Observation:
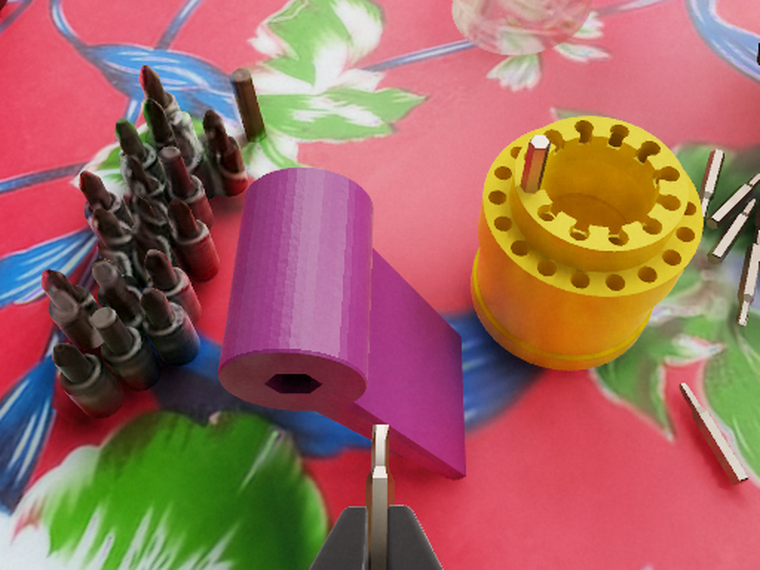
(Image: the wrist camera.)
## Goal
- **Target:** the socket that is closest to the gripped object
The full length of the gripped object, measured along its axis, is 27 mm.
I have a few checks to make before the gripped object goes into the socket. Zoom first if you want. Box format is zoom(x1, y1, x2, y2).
zoom(270, 190, 650, 570)
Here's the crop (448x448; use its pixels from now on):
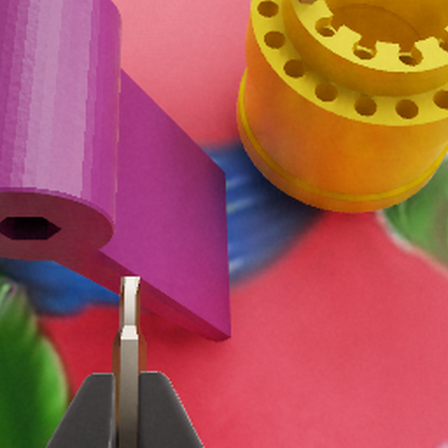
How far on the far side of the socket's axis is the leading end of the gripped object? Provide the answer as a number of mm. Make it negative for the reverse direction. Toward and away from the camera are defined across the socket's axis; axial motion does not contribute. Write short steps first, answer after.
Leading end at (130, 277), socket at (27, 228)
Gap along the axis ≈ 10.4 mm
Pushed straight in, it lands at (132, 207)
Its miss has a component of 26.9 px to the near side
Scale that way ≈ 2.75 px/mm
Offset = 26.9 / 2.75 = 9.8 mm
Answer: -9.8
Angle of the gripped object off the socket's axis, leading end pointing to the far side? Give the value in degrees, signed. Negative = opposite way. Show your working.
Leading end at (130, 277)
20 mm back along its center line: (128, 431)
If it were straight, that would be at (126, 430)
The difference has a component of 0.7 px to the far side
At about 1.66 px/mm, that's 0.7 / 1.66 = 0.4 mm
Its back end leans asin(0.4 / 20) = 1° that way, so its leading end points to the near side
Answer: -1
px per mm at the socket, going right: 6.6
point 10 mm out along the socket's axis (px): (21, 292)
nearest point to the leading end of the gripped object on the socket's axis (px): (21, 295)
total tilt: 1°
